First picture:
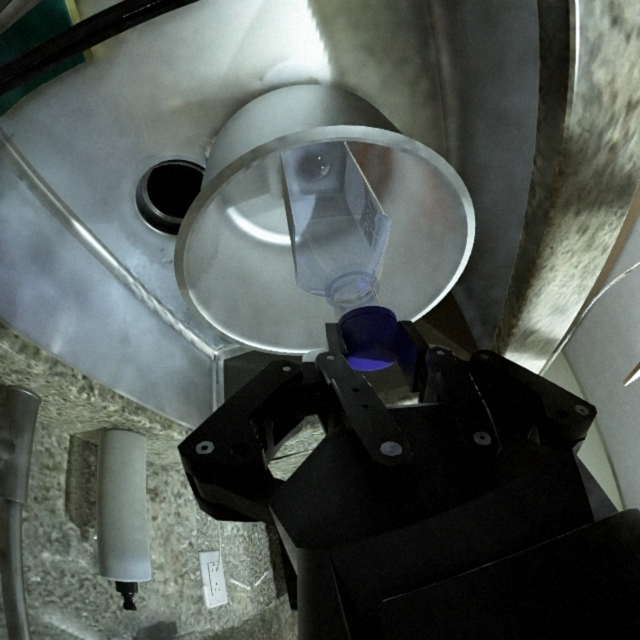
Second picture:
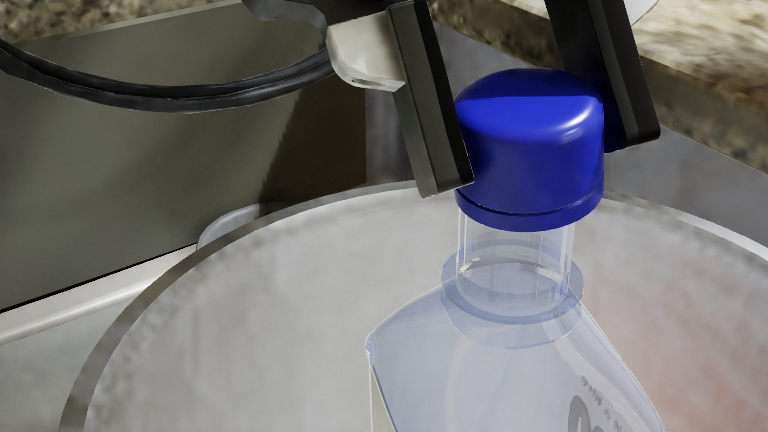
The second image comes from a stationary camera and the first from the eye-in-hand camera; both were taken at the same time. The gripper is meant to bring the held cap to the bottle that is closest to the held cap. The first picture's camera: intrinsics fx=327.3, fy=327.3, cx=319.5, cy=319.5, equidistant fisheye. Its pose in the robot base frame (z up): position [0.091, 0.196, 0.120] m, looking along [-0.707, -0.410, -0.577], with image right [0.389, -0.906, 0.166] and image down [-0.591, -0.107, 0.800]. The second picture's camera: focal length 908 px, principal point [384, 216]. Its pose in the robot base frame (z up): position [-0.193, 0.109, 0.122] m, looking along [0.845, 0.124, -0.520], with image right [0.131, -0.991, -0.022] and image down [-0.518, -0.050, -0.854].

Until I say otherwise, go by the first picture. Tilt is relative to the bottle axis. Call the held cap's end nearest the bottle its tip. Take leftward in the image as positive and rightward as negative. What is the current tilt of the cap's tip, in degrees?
-7°
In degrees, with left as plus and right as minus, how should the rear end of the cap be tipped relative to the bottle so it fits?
-7°
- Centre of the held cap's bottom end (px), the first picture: [367, 323]
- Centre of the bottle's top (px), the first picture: [361, 320]
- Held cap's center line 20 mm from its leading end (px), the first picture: [371, 356]
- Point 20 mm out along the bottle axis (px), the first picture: [370, 352]
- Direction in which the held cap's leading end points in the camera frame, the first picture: [-0.05, -0.83, 0.55]
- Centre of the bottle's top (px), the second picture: [517, 201]
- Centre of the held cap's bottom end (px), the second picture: [528, 187]
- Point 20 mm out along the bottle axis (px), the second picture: [522, 116]
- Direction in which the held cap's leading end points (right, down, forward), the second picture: [0.12, 0.81, 0.58]
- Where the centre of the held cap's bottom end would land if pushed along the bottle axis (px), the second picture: [527, 198]
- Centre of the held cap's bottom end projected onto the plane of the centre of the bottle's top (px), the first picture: [365, 319]
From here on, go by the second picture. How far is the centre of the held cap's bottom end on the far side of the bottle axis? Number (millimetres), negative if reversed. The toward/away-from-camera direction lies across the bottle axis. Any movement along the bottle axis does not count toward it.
1.5
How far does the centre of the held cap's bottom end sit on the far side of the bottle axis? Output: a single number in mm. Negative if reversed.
1.5
